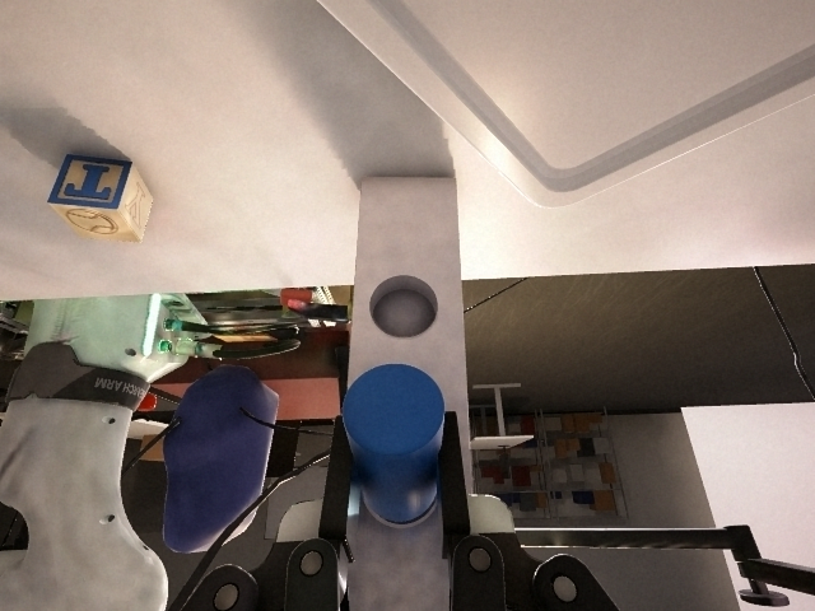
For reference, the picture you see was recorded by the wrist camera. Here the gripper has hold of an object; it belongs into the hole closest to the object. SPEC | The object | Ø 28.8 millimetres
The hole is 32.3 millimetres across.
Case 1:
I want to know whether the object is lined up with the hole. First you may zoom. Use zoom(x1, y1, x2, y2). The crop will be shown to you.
zoom(290, 370, 520, 600)
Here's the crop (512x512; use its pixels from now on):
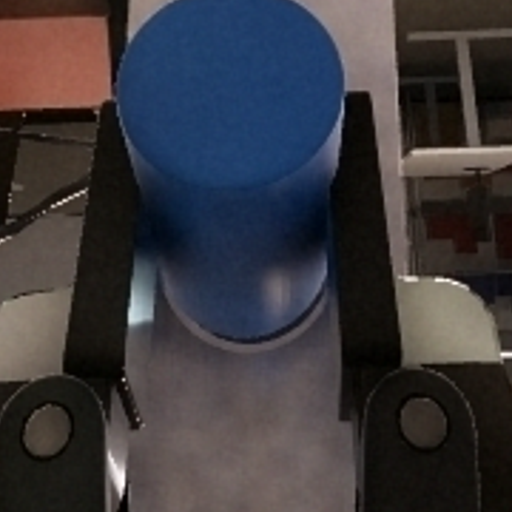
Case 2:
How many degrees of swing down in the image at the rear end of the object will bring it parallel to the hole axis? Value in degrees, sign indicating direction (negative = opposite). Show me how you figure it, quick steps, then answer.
Leading end at (244, 248)
50 mm back along its center line: (232, 104)
If it were straight, that would be at (237, 247)
The difference has a component of 144.9 px up in the image
At about 8.43 px/mm, that's 144.9 / 8.43 = 17.2 mm
Its rear end leans asin(17.2 / 50) = 20° that way, so its leading end points down in the image
So: +20
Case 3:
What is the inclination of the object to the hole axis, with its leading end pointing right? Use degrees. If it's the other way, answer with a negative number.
+1
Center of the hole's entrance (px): (248, 249)
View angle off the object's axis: 20°
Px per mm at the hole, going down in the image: 6.1
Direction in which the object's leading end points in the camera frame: [0.02, 0.69, 0.72]
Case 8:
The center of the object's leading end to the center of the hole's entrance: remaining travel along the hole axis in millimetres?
Hard to tell when looking along the axis: roughly 0 to 11 mm. A look from the side would help.
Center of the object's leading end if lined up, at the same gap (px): (247, 249)
